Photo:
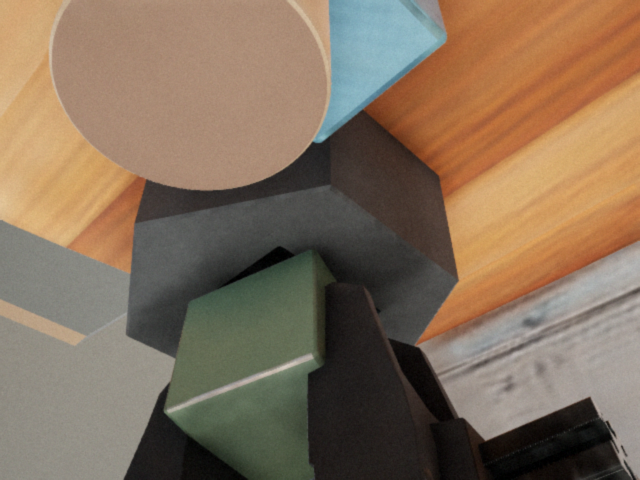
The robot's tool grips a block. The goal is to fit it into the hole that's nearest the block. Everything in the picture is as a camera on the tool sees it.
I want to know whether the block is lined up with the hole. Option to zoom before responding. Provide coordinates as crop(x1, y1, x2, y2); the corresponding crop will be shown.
crop(70, 90, 460, 480)
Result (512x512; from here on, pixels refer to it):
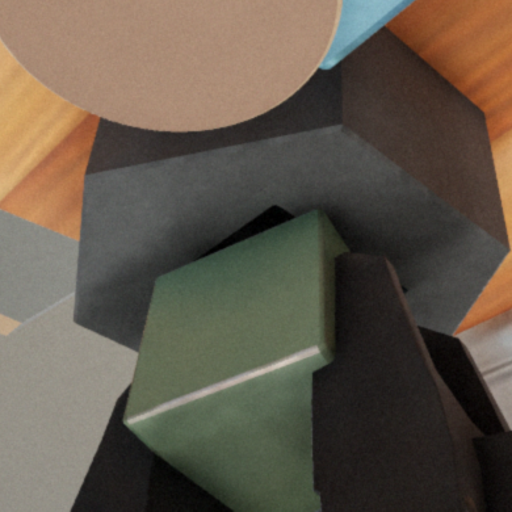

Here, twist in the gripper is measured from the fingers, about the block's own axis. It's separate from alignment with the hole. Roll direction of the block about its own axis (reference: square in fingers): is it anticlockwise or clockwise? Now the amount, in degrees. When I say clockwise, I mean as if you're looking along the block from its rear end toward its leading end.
clockwise, 8°

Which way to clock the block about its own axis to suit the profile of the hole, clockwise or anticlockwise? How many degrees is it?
anticlockwise, 18°

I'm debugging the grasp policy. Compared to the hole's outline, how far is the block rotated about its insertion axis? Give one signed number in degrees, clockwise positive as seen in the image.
18°

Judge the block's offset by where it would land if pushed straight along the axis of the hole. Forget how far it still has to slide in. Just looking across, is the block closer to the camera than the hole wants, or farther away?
closer

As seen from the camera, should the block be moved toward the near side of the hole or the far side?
far

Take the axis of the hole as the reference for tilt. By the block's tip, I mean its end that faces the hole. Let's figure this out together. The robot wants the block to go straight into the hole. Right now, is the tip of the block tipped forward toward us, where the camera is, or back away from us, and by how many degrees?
Back away from us, 12 degrees.

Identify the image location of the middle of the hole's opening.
[280, 290]

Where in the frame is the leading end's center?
[283, 304]

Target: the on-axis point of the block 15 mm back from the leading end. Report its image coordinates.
[280, 375]

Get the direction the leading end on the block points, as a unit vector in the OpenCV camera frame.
[-0.02, -0.58, 0.81]

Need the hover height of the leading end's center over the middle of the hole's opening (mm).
4.5 mm

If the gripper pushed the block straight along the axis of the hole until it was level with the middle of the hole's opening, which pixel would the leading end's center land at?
[284, 281]

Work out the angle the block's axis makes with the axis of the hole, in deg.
12°
